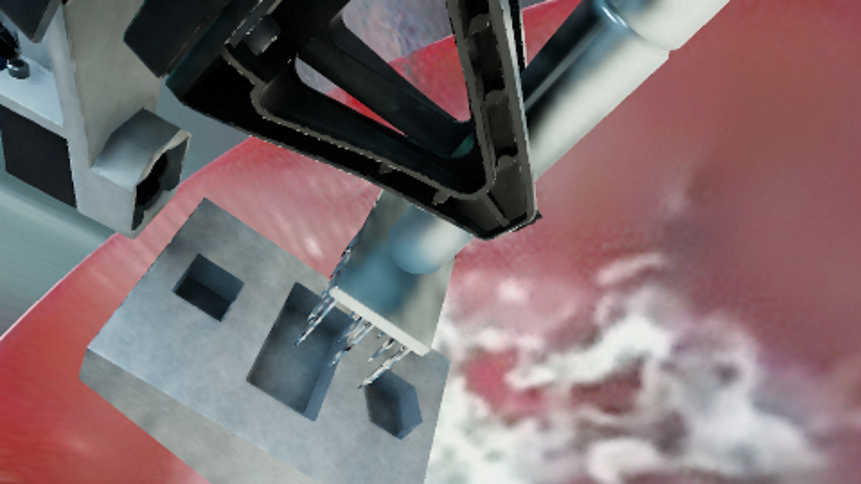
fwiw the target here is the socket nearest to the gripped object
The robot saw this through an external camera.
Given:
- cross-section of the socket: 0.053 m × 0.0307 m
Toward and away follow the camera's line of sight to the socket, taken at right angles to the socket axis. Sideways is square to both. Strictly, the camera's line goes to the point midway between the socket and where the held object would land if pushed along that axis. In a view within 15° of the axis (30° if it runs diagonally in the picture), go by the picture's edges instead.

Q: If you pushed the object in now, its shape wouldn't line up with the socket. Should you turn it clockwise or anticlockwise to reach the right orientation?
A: Turn it anticlockwise.

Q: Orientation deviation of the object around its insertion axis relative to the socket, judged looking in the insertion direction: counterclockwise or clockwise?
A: clockwise

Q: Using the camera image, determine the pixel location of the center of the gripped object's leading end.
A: (348, 318)

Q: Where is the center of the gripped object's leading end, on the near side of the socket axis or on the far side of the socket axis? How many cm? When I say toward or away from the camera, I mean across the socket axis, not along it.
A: 0.42 cm to the near side

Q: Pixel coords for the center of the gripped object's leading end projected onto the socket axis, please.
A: (350, 306)

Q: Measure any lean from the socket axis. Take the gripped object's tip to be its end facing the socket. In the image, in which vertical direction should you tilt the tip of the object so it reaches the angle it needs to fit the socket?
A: Up

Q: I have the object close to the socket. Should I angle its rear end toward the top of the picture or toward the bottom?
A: Bottom

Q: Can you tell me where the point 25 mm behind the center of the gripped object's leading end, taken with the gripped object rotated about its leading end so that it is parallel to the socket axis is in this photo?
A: (391, 281)

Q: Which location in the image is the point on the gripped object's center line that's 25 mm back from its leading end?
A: (389, 275)

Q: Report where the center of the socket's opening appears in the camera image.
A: (304, 347)

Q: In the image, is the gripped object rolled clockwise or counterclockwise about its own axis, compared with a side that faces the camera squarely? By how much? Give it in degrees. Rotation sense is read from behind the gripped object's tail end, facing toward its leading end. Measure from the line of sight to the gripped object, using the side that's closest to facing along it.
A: 13.8 deg counterclockwise

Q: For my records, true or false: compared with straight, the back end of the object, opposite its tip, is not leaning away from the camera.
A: False

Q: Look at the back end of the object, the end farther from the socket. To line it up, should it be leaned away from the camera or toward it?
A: Toward it

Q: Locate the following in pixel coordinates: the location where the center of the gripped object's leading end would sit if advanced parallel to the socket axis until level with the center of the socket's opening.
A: (302, 357)

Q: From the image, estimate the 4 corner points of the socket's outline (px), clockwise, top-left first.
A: (295, 280), (355, 319), (314, 423), (244, 380)
